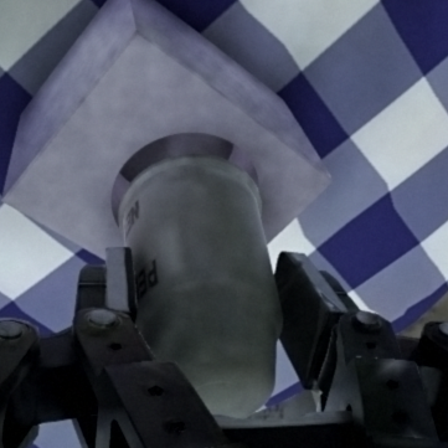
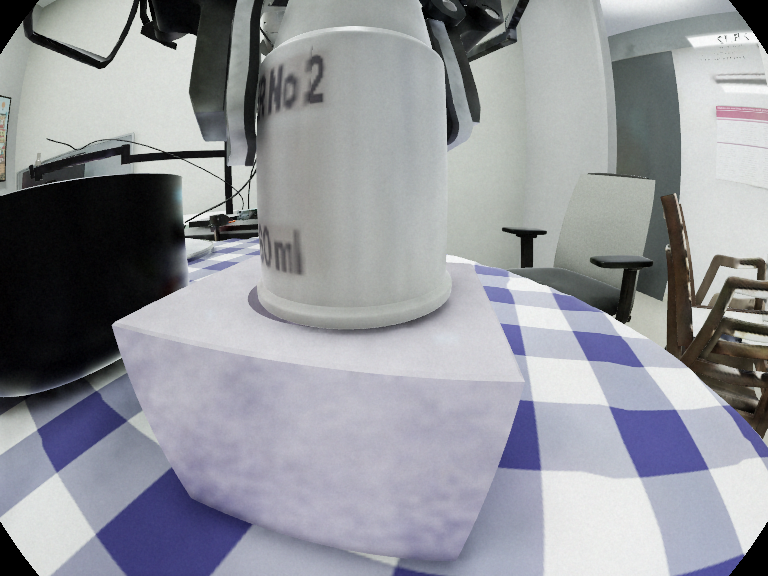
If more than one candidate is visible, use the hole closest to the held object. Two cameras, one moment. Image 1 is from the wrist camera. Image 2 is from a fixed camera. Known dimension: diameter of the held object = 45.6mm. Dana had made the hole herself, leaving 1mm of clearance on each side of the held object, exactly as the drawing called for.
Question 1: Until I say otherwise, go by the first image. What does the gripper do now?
Tilt the held object's rear end 3 deg right and 2 deg towards the camera, pivoting on its leading end. Shift the held object 4 mm towards the camera. Then push it straight in.
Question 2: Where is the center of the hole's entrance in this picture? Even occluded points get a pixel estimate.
[186, 199]
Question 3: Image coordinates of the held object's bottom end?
[190, 213]
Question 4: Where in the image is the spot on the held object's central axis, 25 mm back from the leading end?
[198, 267]
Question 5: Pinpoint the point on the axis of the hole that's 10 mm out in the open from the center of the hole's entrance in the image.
[190, 217]
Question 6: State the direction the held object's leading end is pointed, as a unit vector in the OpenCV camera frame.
[0.05, -0.56, 0.82]
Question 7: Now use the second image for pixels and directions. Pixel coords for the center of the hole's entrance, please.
[343, 287]
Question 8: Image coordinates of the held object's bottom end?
[354, 283]
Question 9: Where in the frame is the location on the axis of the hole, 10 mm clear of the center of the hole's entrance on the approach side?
[342, 247]
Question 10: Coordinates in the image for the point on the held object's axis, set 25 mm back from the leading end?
[351, 176]
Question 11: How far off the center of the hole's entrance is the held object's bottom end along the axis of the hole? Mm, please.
2 mm
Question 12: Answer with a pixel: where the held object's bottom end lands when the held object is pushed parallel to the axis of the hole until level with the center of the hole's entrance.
[354, 291]
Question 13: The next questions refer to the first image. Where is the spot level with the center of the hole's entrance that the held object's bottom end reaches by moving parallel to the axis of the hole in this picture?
[189, 210]
